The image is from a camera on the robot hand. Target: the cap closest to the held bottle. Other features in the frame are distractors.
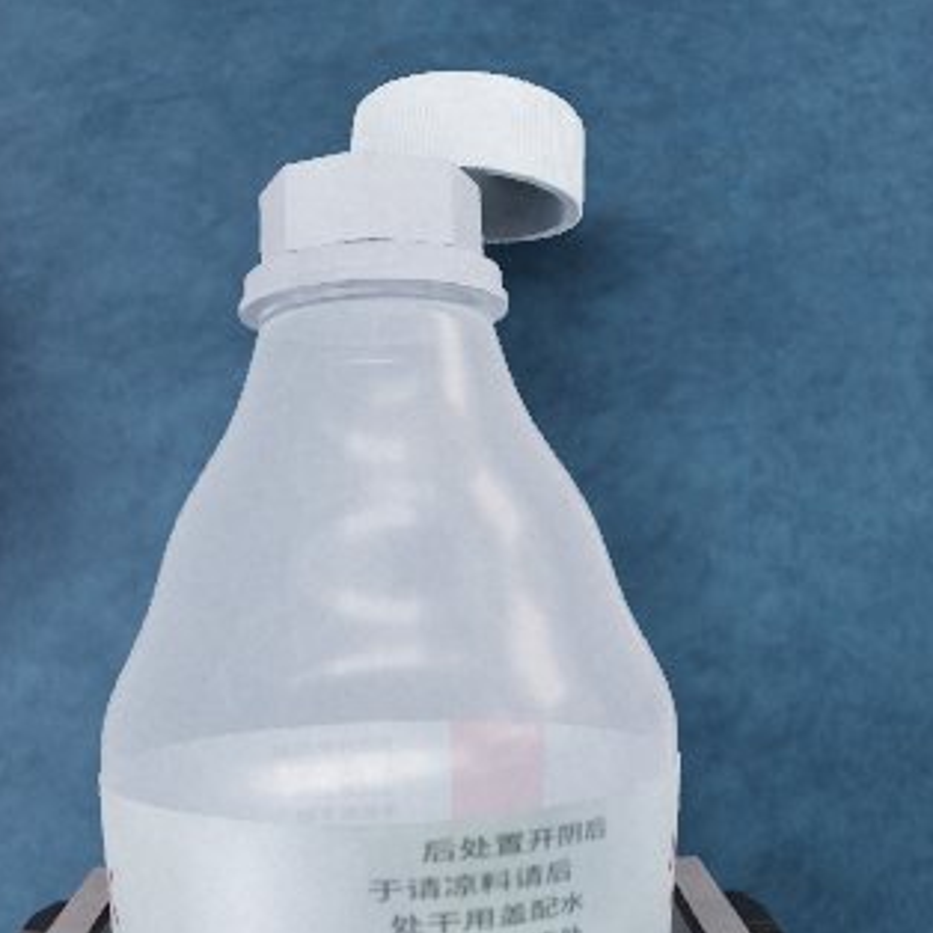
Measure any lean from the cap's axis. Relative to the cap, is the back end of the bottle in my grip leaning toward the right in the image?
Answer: Yes

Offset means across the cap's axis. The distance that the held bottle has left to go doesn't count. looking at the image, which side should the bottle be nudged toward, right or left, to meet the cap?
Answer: right

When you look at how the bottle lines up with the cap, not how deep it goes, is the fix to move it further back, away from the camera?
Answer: Yes
